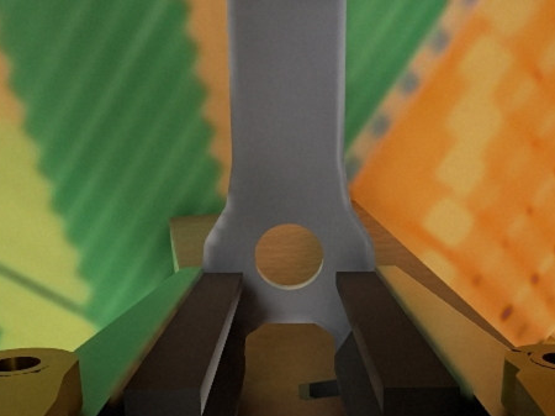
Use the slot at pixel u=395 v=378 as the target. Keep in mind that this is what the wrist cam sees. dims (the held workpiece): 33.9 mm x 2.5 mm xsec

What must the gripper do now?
Turn the held workpiece 12.8 degrees counterclockwise, as seen from its rear end. Shift the held workpiece 0.0218 m right and 0.0029 m closer to the camera. Then slide it straight in.
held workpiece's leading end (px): [290, 366]
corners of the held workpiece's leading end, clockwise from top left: [224, 364], [358, 363], [359, 368], [223, 369]
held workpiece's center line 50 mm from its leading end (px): [287, 116]
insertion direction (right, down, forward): [0.02, 0.87, 0.49]
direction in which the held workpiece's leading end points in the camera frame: [0.00, 0.88, 0.48]
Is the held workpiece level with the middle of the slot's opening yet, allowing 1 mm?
yes
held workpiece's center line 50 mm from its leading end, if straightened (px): [282, 116]
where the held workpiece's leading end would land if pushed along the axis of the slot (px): [290, 370]
